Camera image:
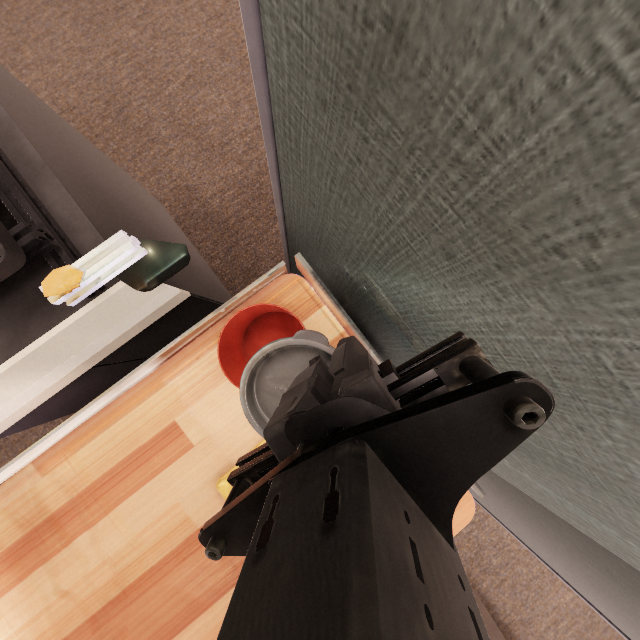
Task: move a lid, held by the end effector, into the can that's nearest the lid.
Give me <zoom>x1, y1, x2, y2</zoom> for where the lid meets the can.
<zoom>170, 250, 430, 510</zoom>
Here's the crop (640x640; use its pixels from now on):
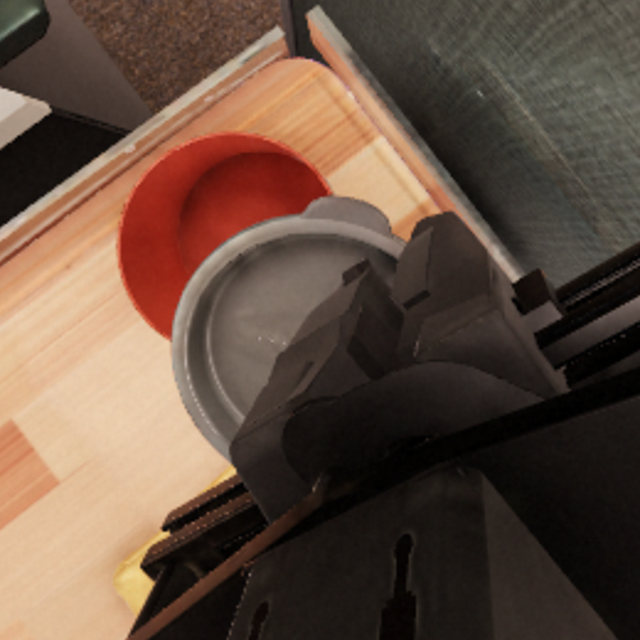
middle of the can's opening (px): [231, 243]
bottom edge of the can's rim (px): [230, 354]
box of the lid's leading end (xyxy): [204, 230, 447, 457]
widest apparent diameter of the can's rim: 223 px
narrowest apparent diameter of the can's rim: 217 px

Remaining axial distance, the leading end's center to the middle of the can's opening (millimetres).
Unclear from nearly end-on: about 16 to 33 mm. A look from the side would help.
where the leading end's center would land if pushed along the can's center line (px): [328, 319]
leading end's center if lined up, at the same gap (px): [204, 253]

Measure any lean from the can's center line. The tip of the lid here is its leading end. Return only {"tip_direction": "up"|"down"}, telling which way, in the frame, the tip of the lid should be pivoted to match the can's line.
{"tip_direction": "down"}

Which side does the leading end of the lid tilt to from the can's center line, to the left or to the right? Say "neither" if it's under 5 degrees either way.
right

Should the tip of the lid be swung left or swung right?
It should be swung left.

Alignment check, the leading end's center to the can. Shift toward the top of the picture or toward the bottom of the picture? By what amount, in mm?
21.5 mm up

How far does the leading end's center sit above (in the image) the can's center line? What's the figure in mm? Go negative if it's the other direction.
-21.5
